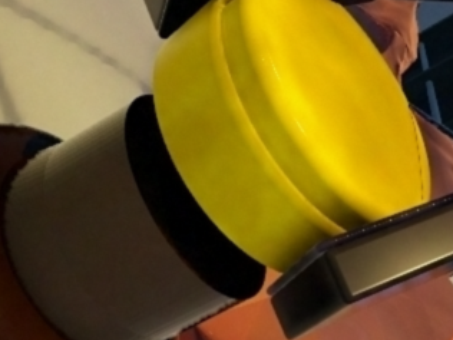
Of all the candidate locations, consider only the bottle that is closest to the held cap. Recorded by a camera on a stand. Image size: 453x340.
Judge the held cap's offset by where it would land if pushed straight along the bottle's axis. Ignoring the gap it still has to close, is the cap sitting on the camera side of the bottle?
No
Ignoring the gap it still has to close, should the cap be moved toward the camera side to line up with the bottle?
Yes
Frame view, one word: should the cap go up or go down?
down
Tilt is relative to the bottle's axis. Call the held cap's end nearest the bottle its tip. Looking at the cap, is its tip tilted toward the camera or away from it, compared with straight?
away
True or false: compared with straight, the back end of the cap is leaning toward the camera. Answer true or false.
true
